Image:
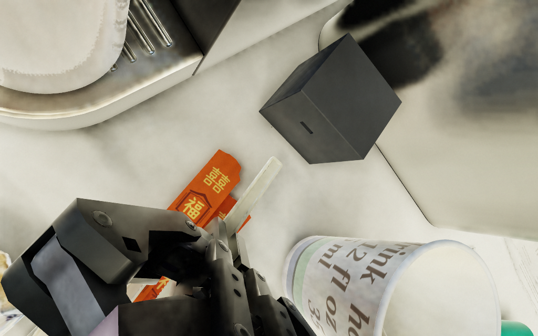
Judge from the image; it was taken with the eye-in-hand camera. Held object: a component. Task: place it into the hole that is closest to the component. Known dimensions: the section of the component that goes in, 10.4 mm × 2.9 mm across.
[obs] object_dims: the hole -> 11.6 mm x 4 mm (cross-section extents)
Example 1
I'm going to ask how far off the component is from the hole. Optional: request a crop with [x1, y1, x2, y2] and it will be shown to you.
[220, 110, 350, 240]
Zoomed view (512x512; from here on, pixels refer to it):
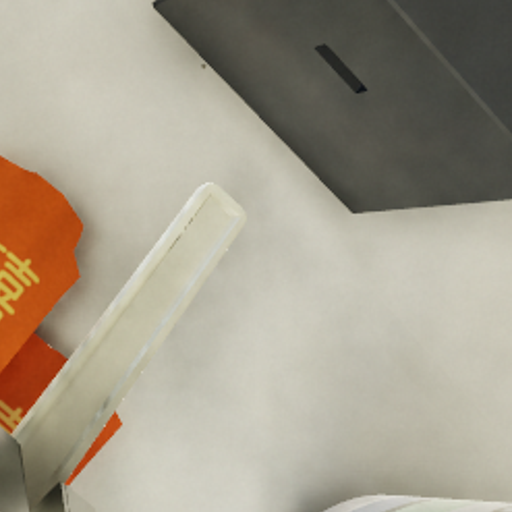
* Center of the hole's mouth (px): (341, 69)
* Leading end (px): (227, 198)
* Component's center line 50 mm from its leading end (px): (45, 447)
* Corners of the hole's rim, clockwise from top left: (313, 47), (325, 43), (368, 90), (356, 93)
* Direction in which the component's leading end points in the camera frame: [0.56, -0.77, 0.32]
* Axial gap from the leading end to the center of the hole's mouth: 31.9 mm
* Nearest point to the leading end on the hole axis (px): (234, 205)
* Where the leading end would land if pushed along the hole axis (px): (333, 62)
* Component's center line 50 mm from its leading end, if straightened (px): (36, 440)

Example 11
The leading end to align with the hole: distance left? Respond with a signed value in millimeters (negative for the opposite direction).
-1.7

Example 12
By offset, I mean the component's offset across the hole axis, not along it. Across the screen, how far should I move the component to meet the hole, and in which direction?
1.7 mm to the right

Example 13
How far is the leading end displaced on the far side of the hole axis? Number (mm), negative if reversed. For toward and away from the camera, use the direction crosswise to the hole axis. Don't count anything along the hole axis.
-0.4

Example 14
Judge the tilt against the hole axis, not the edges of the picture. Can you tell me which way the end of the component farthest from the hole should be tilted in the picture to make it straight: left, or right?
Left
